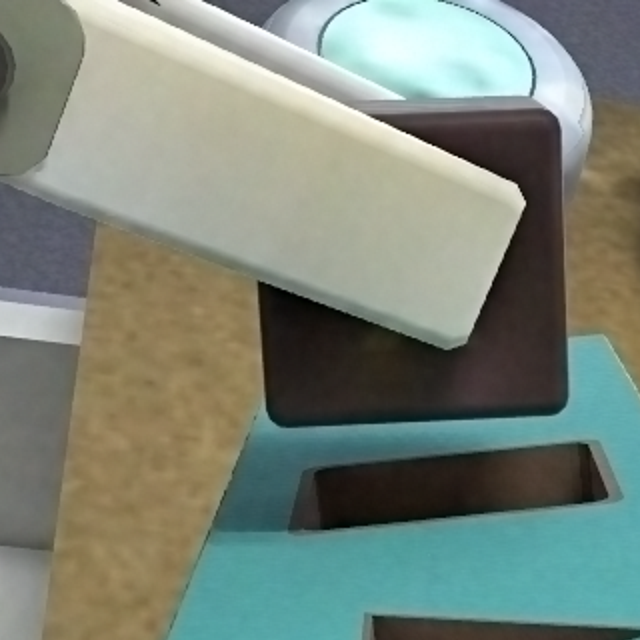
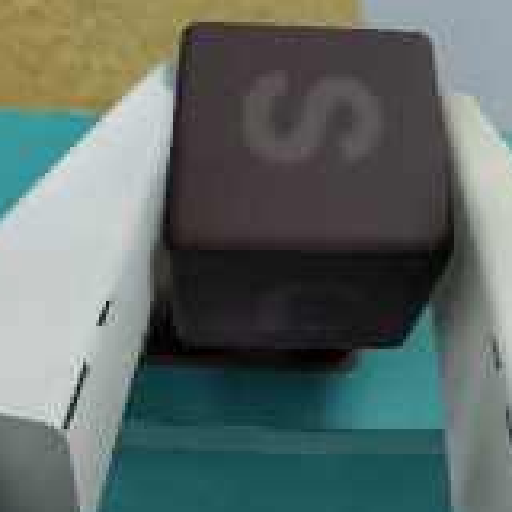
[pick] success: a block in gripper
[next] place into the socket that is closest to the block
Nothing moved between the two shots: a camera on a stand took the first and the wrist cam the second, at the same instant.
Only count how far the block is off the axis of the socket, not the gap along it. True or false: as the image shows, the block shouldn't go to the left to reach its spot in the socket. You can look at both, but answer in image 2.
False
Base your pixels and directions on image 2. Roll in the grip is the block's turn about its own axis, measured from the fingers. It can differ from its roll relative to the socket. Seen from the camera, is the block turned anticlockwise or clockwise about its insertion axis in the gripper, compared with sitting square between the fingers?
Anticlockwise
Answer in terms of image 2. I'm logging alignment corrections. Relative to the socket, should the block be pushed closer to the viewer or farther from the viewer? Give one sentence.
It should be pushed farther from the viewer.
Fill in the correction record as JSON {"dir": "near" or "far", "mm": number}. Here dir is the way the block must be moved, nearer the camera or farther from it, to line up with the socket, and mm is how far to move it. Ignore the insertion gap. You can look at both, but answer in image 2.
{"dir": "far", "mm": 2.7}
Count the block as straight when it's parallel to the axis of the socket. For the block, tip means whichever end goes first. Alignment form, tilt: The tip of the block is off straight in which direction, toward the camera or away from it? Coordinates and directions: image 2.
The tip is off straight by 3° toward the camera.
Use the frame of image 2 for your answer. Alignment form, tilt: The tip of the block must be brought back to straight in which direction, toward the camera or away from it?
The tip must be brought back 3° away from the camera.
